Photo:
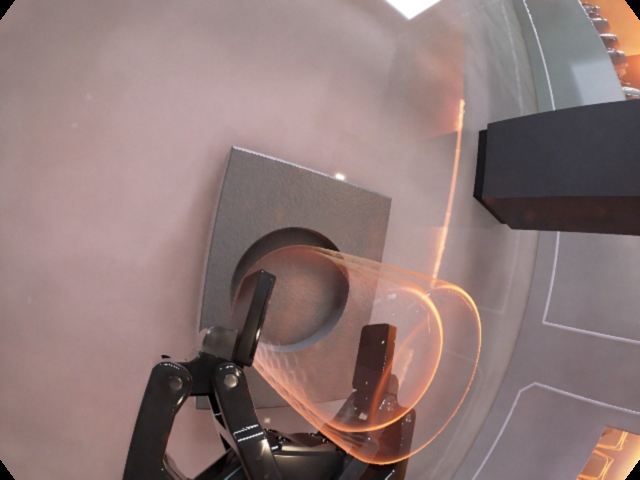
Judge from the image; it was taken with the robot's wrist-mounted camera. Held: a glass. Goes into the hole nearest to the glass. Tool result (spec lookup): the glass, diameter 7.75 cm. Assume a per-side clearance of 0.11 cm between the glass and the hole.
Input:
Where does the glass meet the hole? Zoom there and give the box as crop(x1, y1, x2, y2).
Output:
crop(160, 110, 530, 480)
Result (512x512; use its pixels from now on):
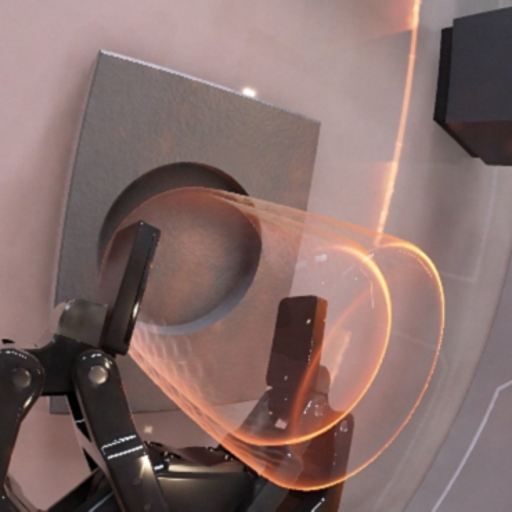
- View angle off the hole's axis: 27.1°

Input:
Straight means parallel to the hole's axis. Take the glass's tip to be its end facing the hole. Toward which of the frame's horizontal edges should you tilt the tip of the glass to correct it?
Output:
Toward the top edge

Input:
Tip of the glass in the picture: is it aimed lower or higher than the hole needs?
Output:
lower

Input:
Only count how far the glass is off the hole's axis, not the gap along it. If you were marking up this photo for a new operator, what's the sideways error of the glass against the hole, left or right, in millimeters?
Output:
Left, 3 mm

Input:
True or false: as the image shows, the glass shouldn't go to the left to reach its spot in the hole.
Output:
True
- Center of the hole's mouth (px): [186, 252]

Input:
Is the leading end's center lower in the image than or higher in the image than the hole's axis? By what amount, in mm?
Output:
Lower, 9 mm

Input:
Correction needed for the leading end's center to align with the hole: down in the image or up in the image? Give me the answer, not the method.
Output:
Up
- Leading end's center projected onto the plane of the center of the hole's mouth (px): [180, 272]
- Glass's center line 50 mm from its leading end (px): [262, 321]
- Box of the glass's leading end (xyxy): [98, 186, 268, 364]
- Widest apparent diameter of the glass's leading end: 184 px
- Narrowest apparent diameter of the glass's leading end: 164 px
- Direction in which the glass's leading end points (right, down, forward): [-0.49, -0.01, 0.87]
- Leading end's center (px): [192, 281]
